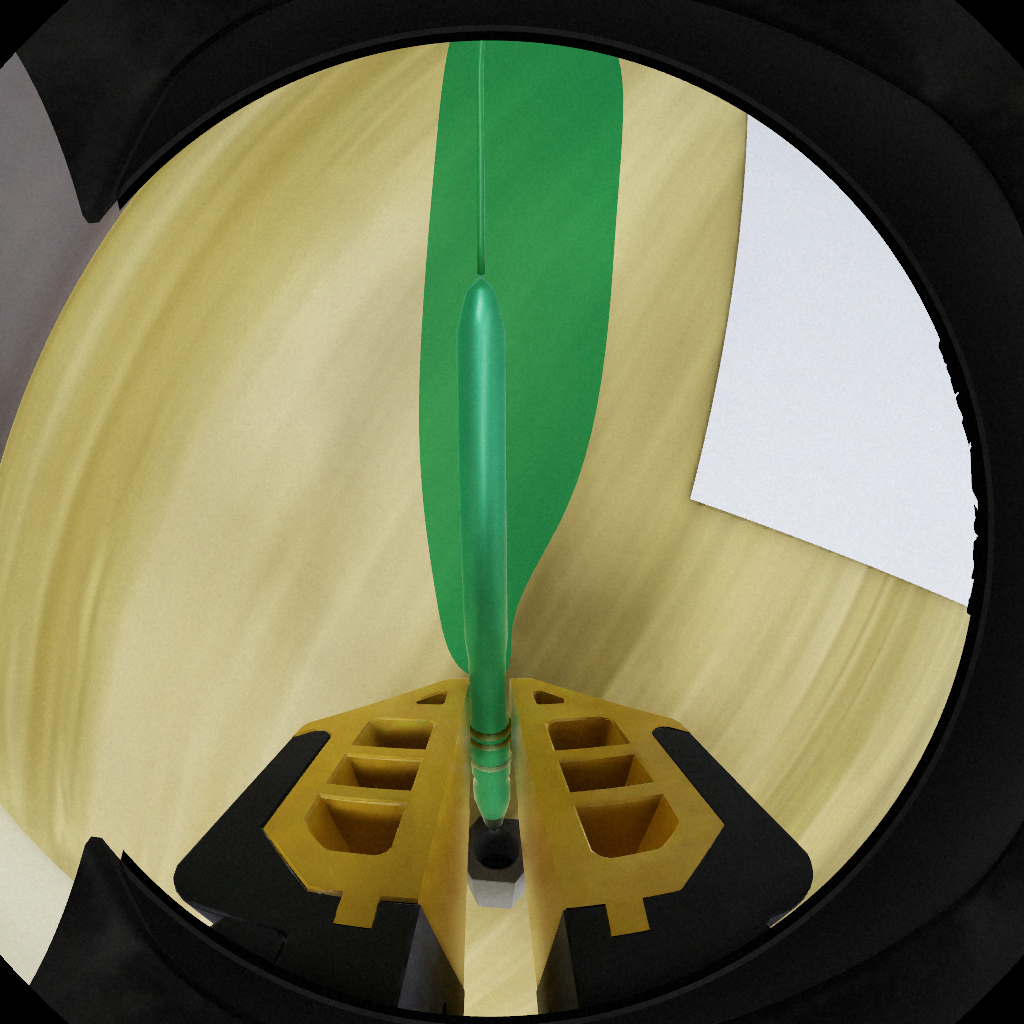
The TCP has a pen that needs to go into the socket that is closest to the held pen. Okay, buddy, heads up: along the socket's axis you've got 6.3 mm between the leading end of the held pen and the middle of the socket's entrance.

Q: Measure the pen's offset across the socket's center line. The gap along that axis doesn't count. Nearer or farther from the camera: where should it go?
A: nearer
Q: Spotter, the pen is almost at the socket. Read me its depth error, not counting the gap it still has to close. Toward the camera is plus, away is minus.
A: -4.1 mm
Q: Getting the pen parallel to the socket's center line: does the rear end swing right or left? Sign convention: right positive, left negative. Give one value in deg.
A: 1
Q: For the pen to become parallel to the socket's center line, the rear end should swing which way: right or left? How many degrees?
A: Right, 1°
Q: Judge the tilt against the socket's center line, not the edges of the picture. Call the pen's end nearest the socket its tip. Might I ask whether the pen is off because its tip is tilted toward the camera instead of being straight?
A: Yes
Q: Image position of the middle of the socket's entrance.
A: (496, 849)
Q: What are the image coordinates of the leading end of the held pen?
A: (493, 829)
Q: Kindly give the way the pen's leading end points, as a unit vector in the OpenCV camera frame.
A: [0.00, 0.96, 0.29]
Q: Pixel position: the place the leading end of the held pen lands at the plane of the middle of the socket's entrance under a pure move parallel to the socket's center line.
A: (494, 835)
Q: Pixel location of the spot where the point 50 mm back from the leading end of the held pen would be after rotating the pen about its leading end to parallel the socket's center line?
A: (491, 743)
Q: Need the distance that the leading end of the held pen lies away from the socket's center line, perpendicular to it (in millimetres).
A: 4.1 mm
